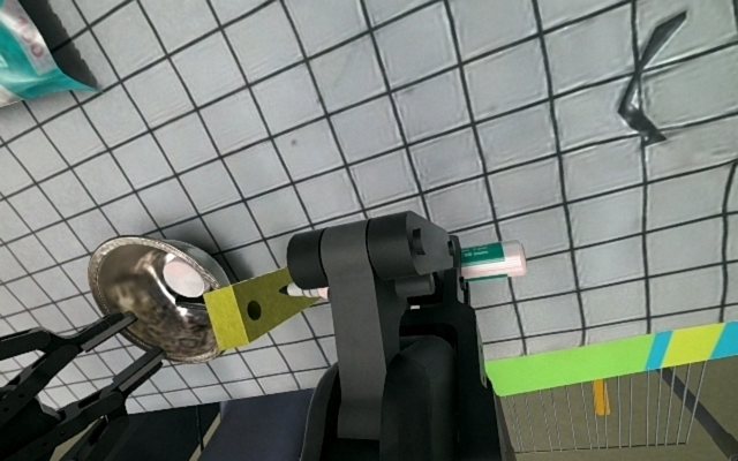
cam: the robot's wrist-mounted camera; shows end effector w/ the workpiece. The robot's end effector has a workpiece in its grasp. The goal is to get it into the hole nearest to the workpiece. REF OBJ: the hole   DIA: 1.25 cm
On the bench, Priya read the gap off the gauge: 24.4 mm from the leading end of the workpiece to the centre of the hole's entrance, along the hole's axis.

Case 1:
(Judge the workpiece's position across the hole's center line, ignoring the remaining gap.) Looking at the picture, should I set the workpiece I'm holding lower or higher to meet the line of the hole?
lower
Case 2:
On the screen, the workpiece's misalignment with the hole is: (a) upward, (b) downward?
(a) upward
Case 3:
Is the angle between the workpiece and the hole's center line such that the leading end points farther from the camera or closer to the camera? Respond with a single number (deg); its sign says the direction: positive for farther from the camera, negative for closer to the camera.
1.3
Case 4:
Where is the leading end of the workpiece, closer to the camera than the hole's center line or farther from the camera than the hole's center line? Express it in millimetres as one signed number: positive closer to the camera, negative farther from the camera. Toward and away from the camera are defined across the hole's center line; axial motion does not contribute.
5.1
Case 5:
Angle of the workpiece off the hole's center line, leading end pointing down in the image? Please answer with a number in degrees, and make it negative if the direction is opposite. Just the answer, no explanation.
-6.6
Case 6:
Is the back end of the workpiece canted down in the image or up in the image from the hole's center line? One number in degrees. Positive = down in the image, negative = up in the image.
6.6
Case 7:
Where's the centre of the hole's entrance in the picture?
(254, 310)
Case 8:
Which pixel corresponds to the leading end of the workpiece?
(279, 291)
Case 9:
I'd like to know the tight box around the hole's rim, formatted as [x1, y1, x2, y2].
[247, 300, 261, 320]
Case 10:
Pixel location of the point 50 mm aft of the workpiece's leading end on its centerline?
(356, 280)
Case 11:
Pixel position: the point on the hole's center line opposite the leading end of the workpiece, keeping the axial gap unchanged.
(287, 301)
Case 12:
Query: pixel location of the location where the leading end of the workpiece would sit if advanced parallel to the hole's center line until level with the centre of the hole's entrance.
(246, 300)
